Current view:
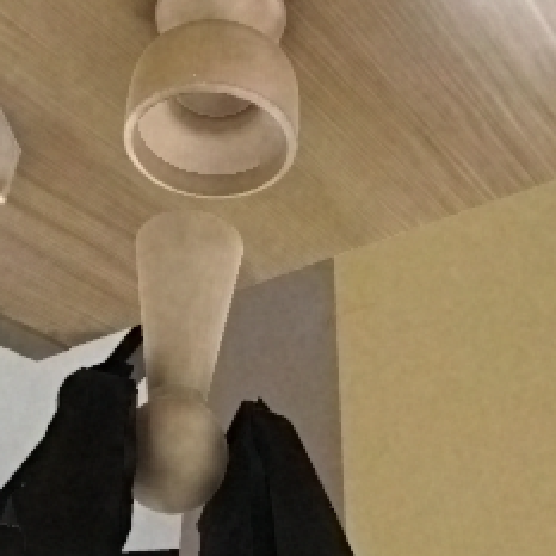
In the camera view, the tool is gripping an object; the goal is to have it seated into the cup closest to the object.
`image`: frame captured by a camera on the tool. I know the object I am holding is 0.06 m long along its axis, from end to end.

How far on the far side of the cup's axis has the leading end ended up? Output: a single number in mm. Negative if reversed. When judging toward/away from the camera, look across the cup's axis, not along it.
-7.1
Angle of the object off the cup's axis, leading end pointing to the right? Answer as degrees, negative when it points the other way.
-1.2
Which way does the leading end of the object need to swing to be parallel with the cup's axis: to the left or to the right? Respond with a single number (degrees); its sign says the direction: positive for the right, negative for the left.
1.2
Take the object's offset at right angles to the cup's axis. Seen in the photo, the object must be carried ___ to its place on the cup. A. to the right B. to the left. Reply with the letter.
A
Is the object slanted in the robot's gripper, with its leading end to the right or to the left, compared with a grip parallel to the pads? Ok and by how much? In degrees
left, 1.2 degrees
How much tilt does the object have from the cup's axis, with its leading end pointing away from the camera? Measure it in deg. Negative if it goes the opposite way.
8.0
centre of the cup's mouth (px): (209, 147)
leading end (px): (189, 245)
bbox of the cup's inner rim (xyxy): [132, 91, 286, 194]
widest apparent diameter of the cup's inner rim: 155 px
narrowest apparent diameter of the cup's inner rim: 103 px
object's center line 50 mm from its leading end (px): (172, 455)
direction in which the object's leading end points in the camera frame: [0.07, -0.71, 0.70]
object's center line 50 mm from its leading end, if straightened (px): (165, 468)
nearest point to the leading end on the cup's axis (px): (198, 262)
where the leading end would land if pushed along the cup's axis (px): (201, 129)
